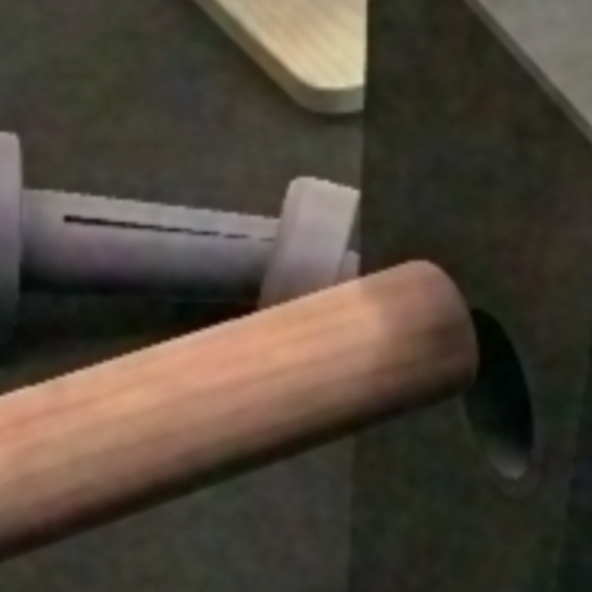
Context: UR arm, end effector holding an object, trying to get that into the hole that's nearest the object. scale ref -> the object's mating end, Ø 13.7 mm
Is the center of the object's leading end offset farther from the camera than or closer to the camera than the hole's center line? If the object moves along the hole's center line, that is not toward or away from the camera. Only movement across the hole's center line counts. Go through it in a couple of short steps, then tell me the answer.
Leading end at (450, 324), hole at (493, 393)
Gap along the axis ≈ 5.0 mm
Pushed straight in, it lands at (497, 313)
Its miss has a component of 22.7 px closer to the camera
Scale that way ≈ 3.91 px/mm
Offset = 22.7 / 3.91 = 5.8 mm
Answer: closer

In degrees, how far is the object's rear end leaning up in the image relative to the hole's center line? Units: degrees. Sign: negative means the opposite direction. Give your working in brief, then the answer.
Leading end at (450, 324)
30 mm back along its center line: (161, 424)
If it were straight, that would be at (151, 395)
The difference has a component of 30.2 px down in the image
At about 11.14 px/mm, that's 30.2 / 11.14 = 2.7 mm
Its rear end leans asin(2.7 / 30) = 5° that way, so its leading end points up in the image
Answer: -5

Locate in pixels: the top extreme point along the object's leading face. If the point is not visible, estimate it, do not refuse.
(427, 257)

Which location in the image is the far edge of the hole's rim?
(462, 399)

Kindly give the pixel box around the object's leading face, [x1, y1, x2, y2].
[417, 256, 485, 390]

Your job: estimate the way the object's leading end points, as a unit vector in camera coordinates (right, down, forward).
[0.86, -0.35, 0.37]

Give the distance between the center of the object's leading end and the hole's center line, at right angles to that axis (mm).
9.6
